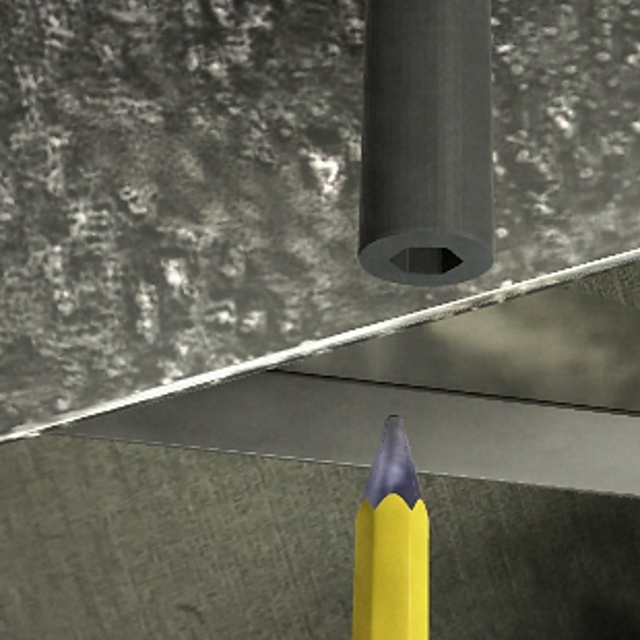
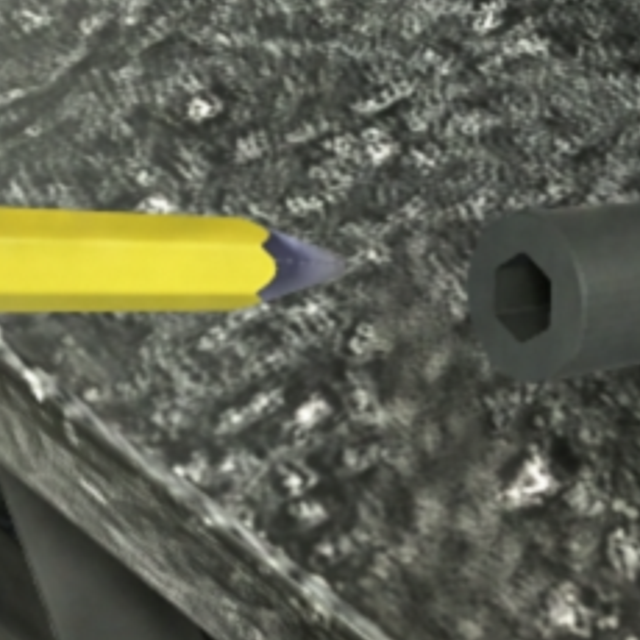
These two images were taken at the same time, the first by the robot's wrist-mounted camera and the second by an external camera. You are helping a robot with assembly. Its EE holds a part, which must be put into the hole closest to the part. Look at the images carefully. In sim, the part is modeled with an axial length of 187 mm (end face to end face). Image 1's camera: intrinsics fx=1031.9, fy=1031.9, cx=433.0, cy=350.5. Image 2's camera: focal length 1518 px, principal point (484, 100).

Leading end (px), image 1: (394, 416)
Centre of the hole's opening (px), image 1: (426, 261)
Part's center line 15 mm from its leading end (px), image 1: (391, 550)
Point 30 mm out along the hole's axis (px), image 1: (424, 509)
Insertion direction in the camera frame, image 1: [0.00, -0.95, 0.32]
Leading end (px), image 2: (342, 265)
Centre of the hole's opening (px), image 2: (521, 297)
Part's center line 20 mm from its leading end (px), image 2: (147, 262)
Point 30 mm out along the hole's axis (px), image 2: (258, 334)
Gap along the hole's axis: 0.0204 m
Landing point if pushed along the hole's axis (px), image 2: (512, 247)
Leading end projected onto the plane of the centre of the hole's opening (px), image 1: (396, 248)
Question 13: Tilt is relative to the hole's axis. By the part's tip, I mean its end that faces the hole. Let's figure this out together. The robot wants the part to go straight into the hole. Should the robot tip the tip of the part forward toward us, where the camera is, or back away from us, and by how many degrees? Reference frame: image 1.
Forward toward us, 7 degrees.
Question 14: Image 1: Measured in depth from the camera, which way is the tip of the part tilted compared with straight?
Away from the camera
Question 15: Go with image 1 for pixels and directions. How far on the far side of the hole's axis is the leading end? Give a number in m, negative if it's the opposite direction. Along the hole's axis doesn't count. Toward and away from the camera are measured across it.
-0.0034
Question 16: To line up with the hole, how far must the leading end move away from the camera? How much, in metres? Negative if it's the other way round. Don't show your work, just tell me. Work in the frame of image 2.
-0.0004
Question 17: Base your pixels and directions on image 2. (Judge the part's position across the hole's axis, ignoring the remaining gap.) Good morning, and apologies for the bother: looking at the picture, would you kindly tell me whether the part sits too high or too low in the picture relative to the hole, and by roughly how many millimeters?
Too high, by 4.9 mm
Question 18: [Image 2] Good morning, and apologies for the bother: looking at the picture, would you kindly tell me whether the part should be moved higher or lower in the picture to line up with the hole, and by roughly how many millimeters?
Lower, by 4.9 mm
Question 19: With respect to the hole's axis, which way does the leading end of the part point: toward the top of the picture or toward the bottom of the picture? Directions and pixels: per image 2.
Down
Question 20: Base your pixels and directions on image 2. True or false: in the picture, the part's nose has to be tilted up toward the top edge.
True
